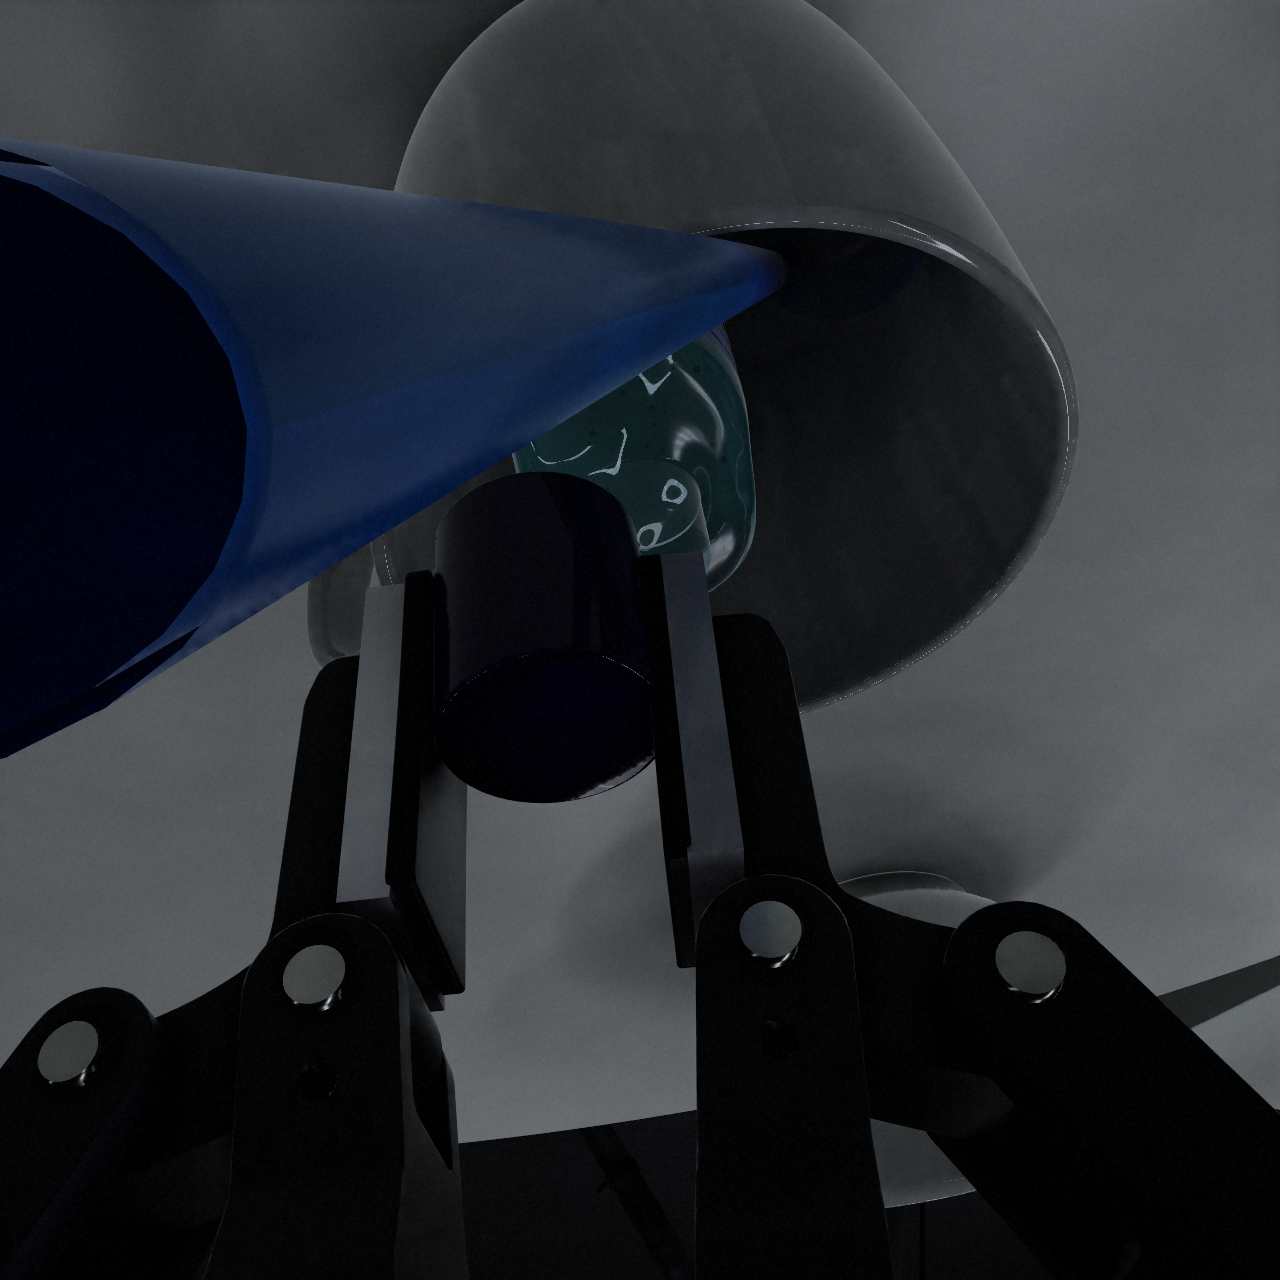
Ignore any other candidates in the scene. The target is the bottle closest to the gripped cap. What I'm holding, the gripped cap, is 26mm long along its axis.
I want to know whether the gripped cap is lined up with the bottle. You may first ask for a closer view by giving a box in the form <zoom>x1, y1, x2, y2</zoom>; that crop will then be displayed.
<zoom>90, 210, 770, 890</zoom>
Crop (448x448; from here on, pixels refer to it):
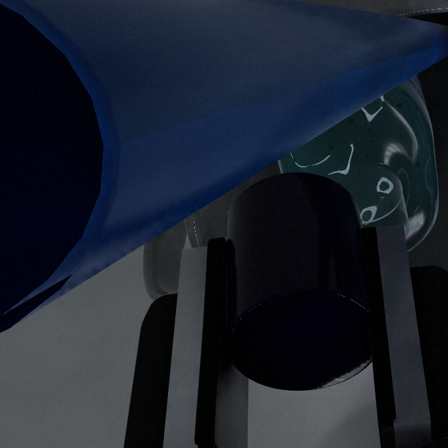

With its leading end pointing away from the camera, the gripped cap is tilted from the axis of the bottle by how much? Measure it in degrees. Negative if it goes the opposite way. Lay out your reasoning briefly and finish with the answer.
If it were straight, the gripped cap would be seen about 45° from end-on
It's seen about 42° from end-on
Its rear end leans 45 - 42 = 3° closer to the camera, so its leading end points farther from the camera
So: 3

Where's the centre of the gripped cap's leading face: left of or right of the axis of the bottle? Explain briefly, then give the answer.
Leading end at (293,223), bottle at (362,194)
Gap along the axis ≈ 17.6 mm
Pushed straight on, it lands at (286,154)
Its miss has a component of 69.6 px left
Scale that way ≈ 5.35 px/mm
Offset = 69.6 / 5.35 = 13.0 mm
So: Left

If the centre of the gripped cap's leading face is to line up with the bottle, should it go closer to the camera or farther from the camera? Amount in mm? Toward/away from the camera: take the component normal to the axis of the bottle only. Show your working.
Leading end at (293,223), bottle at (362,194)
Gap along the axis ≈ 17.6 mm
Pushed straight on, it lands at (286,154)
Its miss has a component of 49.8 px closer to the camera
Scale that way ≈ 4.0 px/mm
Offset = 49.8 / 4.0 = 12.4 mm
So: Farther, 12.4 mm
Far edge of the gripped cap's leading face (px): (302,269)
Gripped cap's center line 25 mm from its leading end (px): (305,338)
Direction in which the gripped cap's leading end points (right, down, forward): [-0.13, -0.72, 0.68]
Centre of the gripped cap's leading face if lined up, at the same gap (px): (375,261)
